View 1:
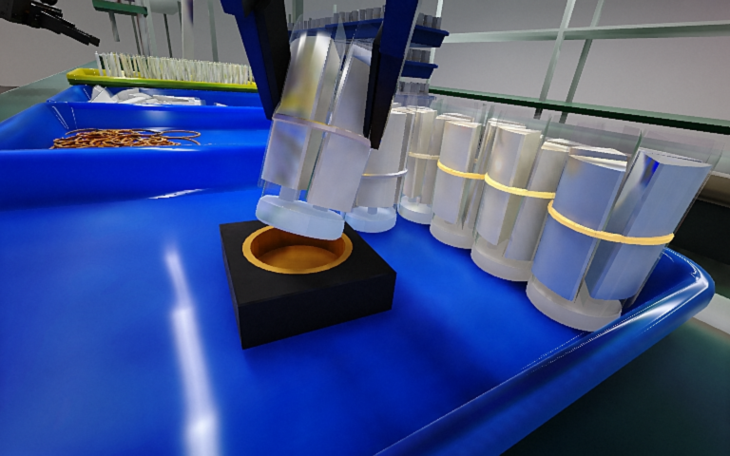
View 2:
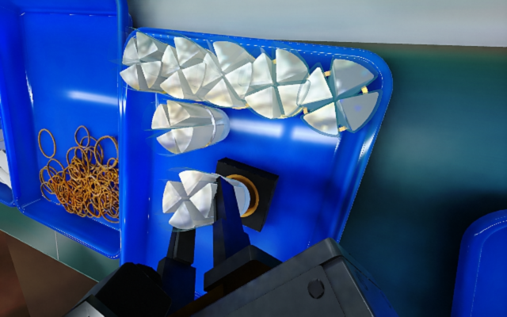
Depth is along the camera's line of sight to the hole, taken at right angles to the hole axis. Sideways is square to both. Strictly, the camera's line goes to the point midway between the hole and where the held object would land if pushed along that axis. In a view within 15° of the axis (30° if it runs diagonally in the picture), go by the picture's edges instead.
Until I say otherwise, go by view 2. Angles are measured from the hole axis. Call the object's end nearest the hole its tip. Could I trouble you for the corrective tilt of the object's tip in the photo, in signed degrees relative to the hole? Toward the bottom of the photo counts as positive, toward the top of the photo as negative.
-20°
